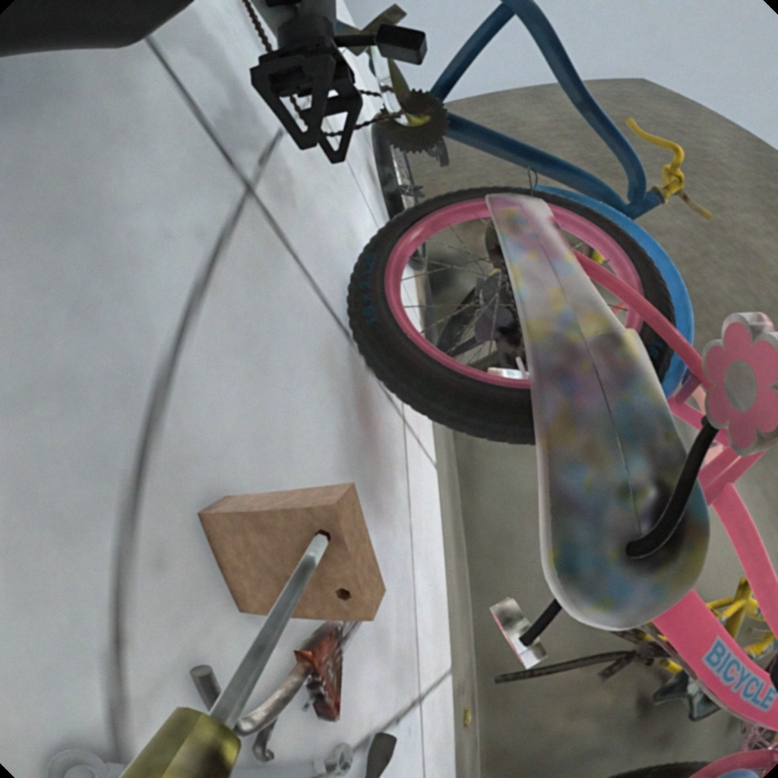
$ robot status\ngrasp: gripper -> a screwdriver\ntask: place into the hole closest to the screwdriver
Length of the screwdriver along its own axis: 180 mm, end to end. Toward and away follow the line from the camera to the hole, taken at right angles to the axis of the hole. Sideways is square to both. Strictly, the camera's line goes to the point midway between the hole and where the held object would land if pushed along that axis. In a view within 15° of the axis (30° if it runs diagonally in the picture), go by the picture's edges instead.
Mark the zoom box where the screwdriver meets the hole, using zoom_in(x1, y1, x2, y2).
zoom_in(250, 490, 350, 590)
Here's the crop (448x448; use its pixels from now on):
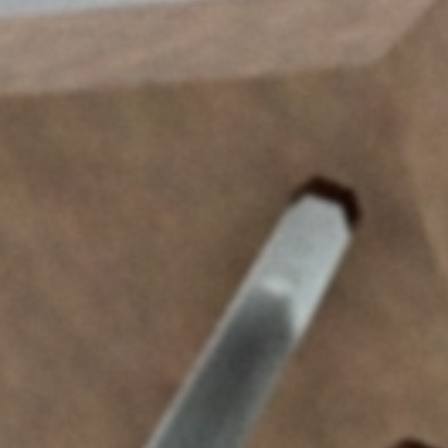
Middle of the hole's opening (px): [326, 209]
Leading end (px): [317, 224]
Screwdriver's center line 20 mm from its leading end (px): [263, 333]
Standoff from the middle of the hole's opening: 2.9 mm
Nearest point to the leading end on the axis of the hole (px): [314, 223]
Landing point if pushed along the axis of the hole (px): [329, 210]
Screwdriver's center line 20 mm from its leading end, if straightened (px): [226, 334]
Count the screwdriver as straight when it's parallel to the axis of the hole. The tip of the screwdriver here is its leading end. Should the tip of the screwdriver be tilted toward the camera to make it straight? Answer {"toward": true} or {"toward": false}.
{"toward": true}
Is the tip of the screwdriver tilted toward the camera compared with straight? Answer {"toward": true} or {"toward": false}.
{"toward": false}
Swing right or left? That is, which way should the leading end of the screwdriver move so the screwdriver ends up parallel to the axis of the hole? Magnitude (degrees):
Right, 7°
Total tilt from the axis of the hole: 10°
